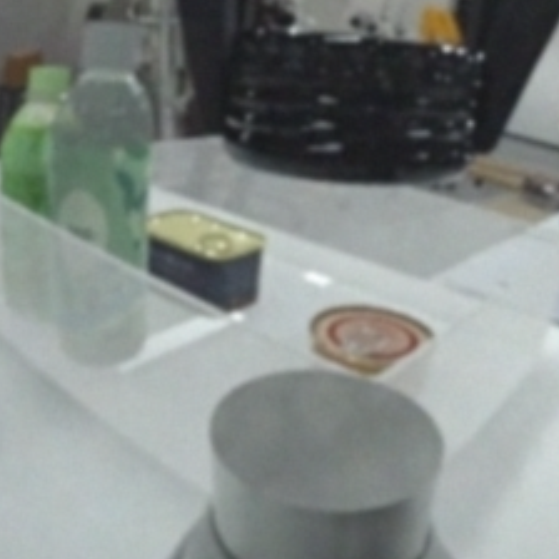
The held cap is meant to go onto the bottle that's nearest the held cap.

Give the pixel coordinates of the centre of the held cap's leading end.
(347, 159)

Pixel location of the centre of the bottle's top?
(327, 429)

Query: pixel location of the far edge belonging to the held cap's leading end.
(351, 139)

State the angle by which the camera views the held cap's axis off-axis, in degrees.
79

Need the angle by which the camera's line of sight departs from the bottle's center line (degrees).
55

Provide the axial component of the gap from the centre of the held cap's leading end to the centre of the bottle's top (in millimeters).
33.7

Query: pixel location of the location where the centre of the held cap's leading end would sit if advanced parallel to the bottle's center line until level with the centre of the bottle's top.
(320, 356)

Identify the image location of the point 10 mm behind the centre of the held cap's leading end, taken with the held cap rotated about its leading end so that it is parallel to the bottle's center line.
(359, 94)

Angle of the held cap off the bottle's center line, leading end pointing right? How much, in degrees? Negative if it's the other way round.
4

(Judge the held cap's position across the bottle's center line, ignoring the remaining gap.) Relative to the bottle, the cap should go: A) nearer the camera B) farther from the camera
A

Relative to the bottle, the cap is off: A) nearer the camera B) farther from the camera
B

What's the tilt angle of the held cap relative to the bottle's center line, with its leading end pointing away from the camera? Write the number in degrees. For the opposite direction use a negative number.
1
